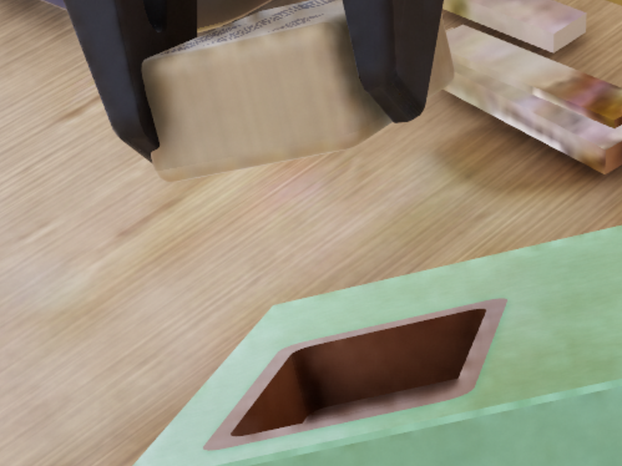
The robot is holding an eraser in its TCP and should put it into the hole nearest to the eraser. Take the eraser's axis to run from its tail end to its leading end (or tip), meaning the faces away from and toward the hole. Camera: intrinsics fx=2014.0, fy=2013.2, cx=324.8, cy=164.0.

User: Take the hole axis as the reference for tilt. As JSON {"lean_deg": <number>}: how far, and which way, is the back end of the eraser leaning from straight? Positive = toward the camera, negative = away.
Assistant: {"lean_deg": 2.0}
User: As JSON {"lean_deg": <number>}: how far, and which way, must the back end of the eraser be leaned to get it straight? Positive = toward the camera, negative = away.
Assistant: {"lean_deg": -2.0}
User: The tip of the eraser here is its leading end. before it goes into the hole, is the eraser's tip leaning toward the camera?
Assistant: no
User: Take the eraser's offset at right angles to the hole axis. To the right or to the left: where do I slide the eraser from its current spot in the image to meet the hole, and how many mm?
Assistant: To the left, 1 mm
